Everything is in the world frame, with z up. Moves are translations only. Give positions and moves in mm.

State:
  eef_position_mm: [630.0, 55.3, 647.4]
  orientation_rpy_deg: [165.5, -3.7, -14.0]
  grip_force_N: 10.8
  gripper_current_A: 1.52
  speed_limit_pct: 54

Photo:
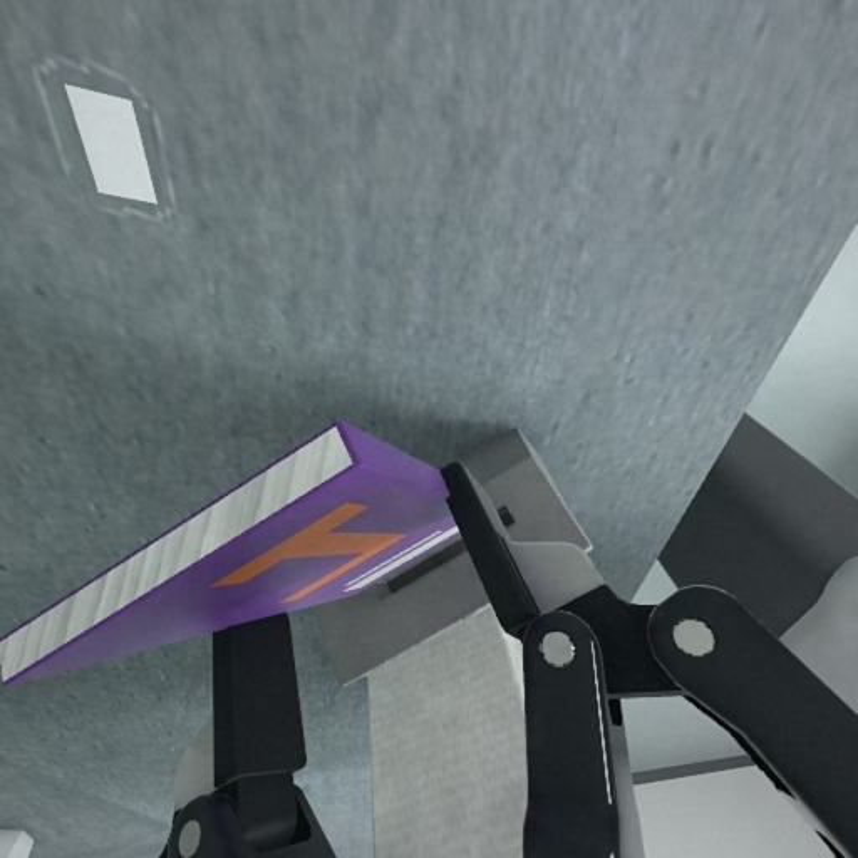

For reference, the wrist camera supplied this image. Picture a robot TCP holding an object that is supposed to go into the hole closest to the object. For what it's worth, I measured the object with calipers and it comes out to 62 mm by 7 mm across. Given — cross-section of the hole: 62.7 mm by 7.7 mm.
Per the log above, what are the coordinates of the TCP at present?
[630.0, 55.3, 647.4]
